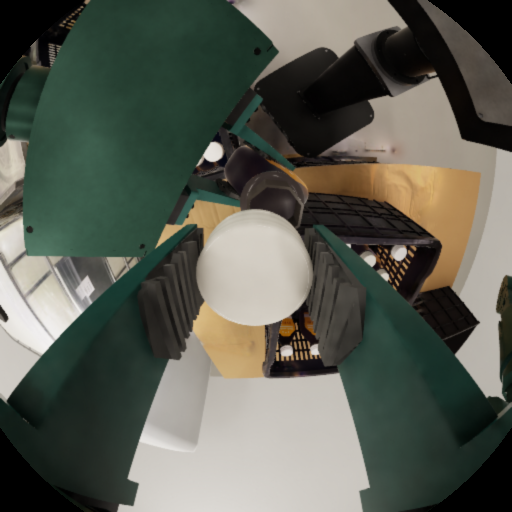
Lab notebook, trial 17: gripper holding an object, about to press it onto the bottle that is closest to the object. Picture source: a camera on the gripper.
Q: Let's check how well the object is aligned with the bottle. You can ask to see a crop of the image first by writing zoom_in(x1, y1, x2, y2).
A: zoom_in(170, 110, 370, 310)
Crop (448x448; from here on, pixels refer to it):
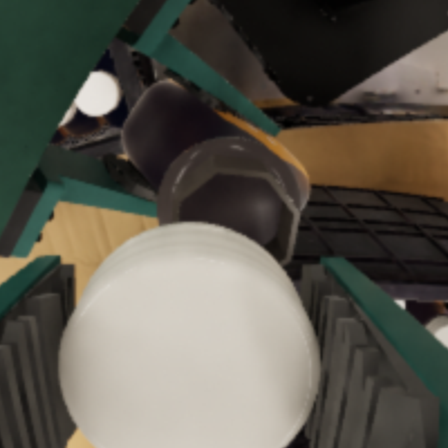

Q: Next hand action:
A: Tilt the object's rear end 7° to the far side, pivoting on its leading end. Move the object 10.3 mm right and 4.1 mm to the near side. Then push it straight on.
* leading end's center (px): (190, 329)
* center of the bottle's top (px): (235, 230)
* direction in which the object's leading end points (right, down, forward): [0.00, -0.40, 0.92]
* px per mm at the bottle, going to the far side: 4.0
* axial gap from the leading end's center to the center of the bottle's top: 36.1 mm
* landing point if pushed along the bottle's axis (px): (192, 250)
